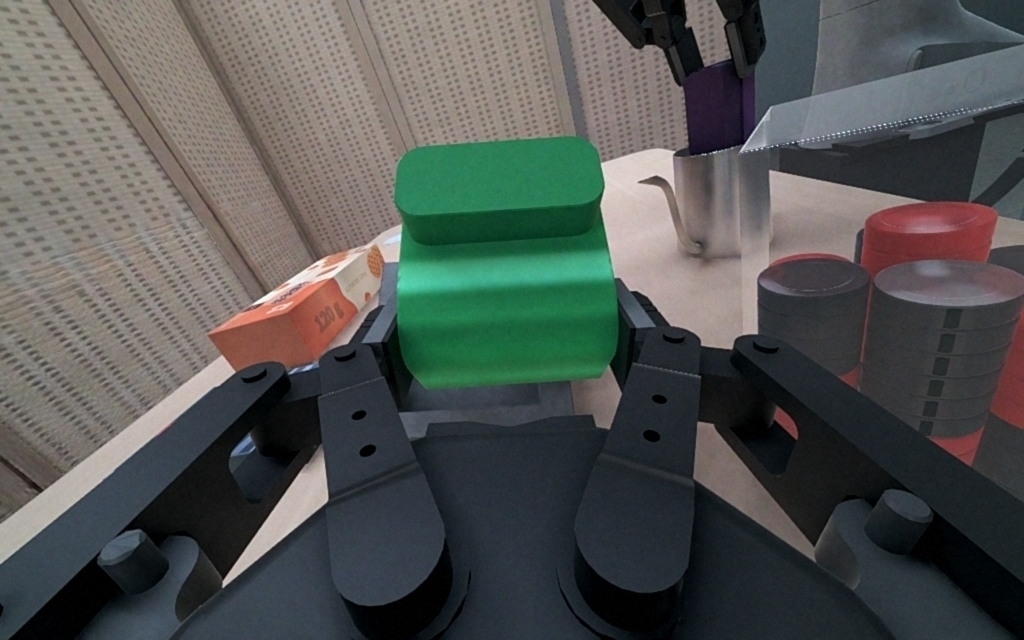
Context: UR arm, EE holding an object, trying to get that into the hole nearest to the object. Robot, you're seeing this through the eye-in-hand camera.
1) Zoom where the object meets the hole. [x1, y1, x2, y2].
[350, 160, 720, 530]
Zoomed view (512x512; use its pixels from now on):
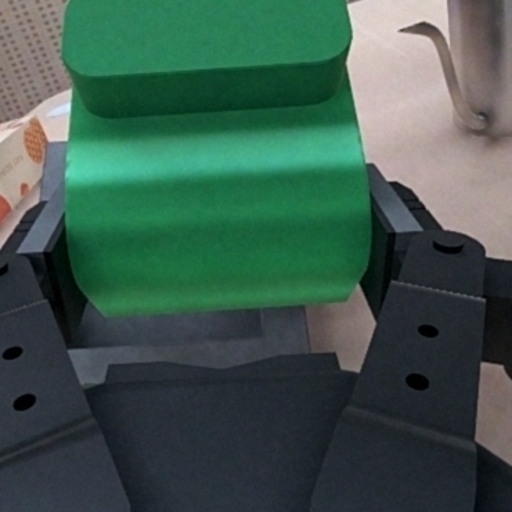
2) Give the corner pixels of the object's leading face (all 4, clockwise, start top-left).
x=112, y=117, x=316, y=103, x=348, y=302, x=104, y=318
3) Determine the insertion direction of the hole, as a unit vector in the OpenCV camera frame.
[0.01, 0.48, 0.88]
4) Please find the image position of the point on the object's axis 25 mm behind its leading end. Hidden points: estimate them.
x=215, y=152
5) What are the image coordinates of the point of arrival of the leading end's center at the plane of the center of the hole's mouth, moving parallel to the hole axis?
x=221, y=255
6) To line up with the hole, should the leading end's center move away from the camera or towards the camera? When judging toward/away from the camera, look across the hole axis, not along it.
Away
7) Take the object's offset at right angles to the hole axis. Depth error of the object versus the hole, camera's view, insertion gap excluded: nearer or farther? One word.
nearer
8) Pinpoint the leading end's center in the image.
x=219, y=201
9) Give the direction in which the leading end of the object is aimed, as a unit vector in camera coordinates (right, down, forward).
[0.03, 0.43, 0.90]
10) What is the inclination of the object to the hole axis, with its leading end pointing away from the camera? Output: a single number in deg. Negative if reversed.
+3
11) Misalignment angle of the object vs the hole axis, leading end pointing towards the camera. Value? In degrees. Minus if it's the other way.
-3
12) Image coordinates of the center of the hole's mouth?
x=163, y=251
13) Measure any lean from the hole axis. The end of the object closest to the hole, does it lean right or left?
It leans right.
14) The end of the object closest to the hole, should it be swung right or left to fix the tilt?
It should be swung left.
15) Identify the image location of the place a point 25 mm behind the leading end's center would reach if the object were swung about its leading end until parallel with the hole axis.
x=217, y=147
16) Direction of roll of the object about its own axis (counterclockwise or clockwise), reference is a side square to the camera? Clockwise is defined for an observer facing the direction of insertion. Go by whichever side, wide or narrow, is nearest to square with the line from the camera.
Clockwise
